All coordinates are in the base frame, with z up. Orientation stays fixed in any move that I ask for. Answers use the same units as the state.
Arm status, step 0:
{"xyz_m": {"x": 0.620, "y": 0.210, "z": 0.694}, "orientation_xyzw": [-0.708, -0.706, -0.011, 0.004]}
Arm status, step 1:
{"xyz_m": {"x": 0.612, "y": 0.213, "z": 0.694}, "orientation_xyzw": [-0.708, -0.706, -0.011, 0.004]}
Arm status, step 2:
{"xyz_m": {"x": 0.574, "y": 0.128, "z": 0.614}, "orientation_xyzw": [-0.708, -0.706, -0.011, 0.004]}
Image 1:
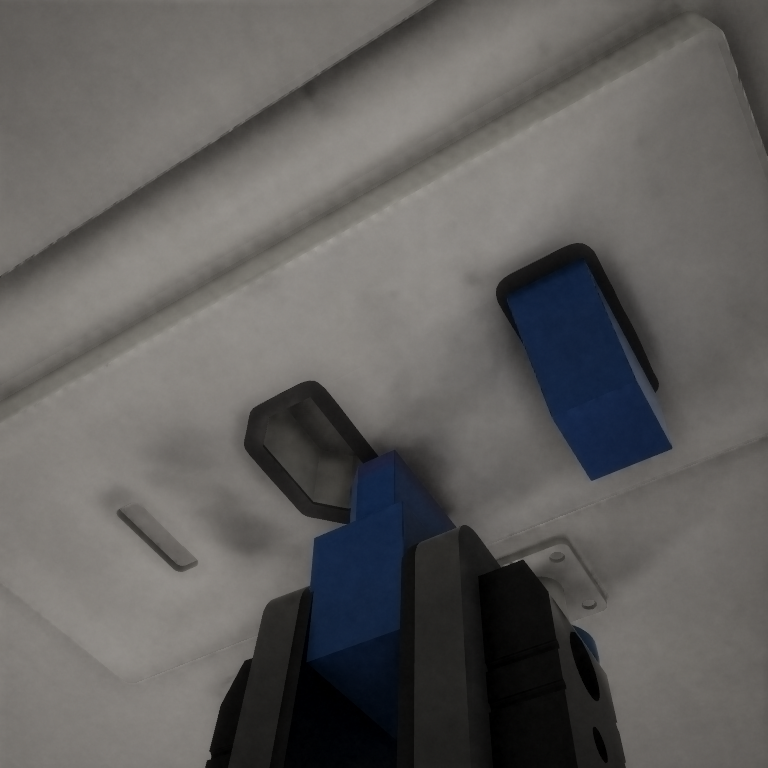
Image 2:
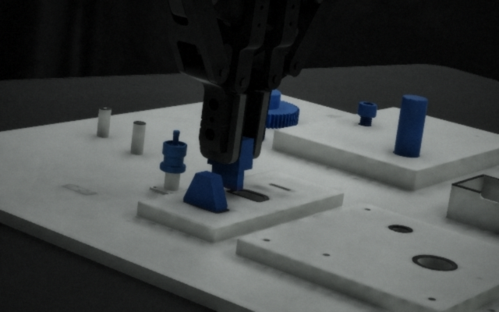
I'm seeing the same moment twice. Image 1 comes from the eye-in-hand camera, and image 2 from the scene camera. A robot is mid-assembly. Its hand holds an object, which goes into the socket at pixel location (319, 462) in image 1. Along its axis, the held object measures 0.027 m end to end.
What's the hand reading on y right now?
0.128
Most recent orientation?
[-0.708, -0.706, -0.011, 0.004]
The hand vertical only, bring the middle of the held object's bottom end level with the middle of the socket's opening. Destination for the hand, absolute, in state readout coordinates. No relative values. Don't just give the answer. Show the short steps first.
Now at {"x": 0.574, "y": 0.128, "z": 0.614}
Move by {"x": 0.000, "y": 0.000, "z": -0.003}
x: 0.574 + 0.000 = 0.574
y: 0.128 + 0.000 = 0.128
z: 0.614 - 0.003 = 0.611
Final answer: {"x": 0.574, "y": 0.128, "z": 0.611}
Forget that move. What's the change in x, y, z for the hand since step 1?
{"x": -0.038, "y": -0.085, "z": -0.080}
